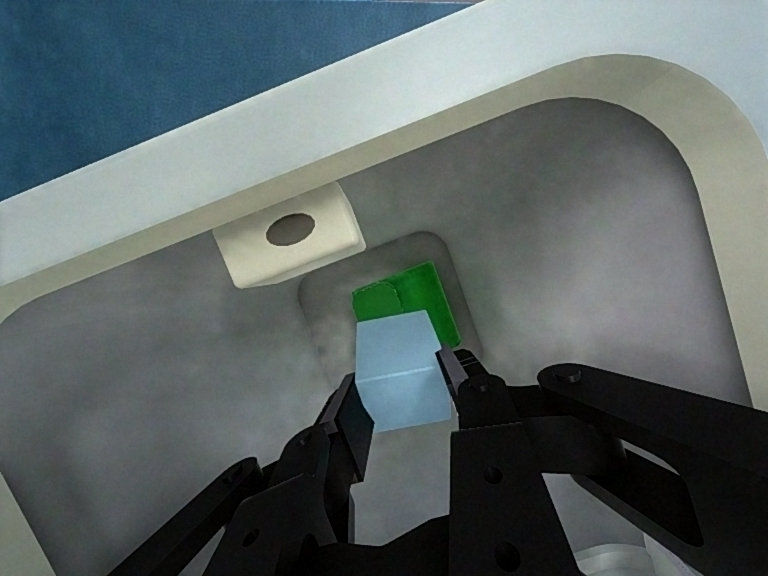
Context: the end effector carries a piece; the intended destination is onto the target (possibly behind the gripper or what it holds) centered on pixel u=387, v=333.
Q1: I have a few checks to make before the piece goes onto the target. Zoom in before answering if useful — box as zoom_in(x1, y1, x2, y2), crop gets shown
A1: zoom_in(310, 240, 540, 470)
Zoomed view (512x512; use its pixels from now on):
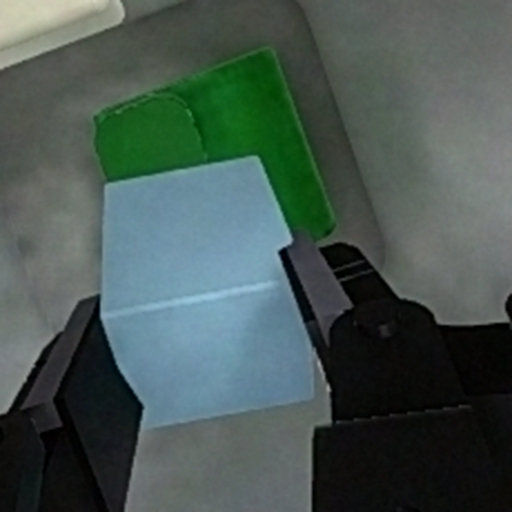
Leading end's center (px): (191, 225)
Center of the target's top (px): (172, 207)
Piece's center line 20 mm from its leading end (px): (203, 289)
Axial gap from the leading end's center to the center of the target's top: 17.1 mm
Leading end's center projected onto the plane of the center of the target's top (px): (189, 206)
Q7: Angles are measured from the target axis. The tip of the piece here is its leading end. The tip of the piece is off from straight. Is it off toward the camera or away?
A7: toward
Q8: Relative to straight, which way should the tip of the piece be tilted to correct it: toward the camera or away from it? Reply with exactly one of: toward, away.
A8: away
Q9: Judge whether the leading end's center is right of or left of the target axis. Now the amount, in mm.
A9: 4.8 mm right
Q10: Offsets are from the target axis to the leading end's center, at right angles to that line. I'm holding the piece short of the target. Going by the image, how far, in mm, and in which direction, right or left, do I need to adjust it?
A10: 4.8 mm, left
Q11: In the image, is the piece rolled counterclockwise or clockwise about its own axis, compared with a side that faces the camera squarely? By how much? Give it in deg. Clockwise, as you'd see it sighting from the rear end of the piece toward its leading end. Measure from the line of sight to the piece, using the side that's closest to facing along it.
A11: 0.3° counterclockwise
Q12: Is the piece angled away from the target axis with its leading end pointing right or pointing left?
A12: Left
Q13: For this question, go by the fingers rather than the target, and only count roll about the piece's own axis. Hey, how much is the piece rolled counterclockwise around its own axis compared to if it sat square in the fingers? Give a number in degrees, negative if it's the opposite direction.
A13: -10.7
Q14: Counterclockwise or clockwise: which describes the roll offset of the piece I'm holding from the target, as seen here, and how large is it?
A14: Clockwise, 10.3°.
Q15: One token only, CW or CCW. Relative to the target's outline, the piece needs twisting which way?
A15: CCW
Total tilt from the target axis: 24.9°
